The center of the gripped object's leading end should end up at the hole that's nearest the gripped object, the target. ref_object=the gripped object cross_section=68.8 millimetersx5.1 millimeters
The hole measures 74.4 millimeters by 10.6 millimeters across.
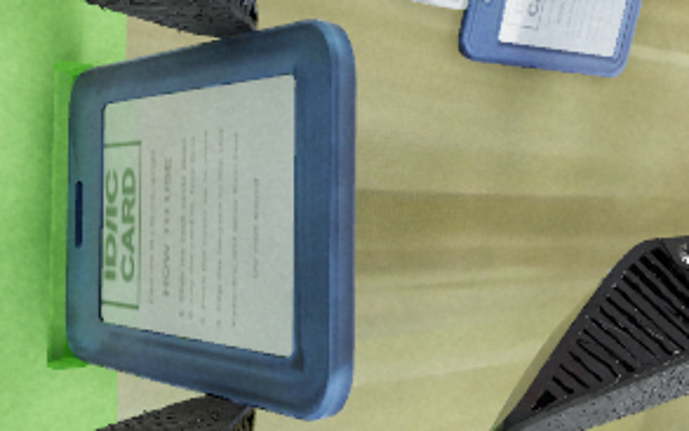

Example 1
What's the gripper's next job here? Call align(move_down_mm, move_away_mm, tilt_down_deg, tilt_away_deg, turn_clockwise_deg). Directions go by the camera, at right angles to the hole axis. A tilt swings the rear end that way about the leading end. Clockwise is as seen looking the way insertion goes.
align(-0.1, 0.2, -1, 1, 1)
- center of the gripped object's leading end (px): (76, 214)
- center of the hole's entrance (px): (74, 214)
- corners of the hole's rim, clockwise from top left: (55, 59), (100, 65), (92, 366), (46, 371)
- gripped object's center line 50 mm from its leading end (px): (174, 216)
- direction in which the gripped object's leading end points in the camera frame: [-0.74, 0.02, 0.67]
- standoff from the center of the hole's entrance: 2 mm
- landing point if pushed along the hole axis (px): (73, 214)
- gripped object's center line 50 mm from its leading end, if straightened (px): (176, 210)
